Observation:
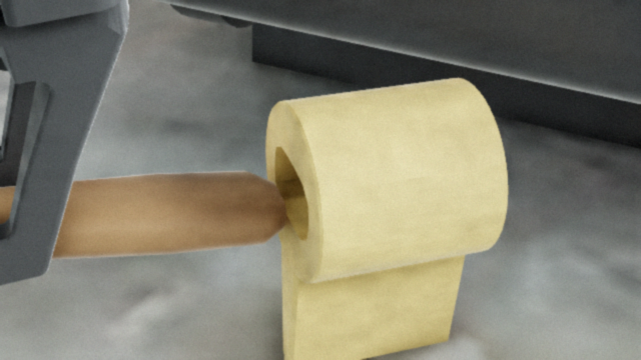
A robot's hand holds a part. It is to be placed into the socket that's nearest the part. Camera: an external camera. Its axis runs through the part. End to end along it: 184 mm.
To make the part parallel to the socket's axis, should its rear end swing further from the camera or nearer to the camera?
further
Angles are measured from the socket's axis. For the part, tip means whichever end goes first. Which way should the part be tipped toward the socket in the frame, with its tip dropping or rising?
rising
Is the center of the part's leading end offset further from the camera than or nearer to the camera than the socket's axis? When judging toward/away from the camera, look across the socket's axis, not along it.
further
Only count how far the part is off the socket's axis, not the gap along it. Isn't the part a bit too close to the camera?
No
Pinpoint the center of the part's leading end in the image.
[277, 204]
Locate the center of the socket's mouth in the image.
[290, 192]
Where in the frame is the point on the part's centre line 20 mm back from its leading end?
[198, 210]
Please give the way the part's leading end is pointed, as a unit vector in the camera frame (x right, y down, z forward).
[0.93, -0.06, 0.36]
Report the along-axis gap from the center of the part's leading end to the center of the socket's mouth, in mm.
0.8
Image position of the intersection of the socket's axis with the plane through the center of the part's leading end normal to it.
[287, 193]
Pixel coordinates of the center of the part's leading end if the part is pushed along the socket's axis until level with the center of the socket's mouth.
[280, 204]
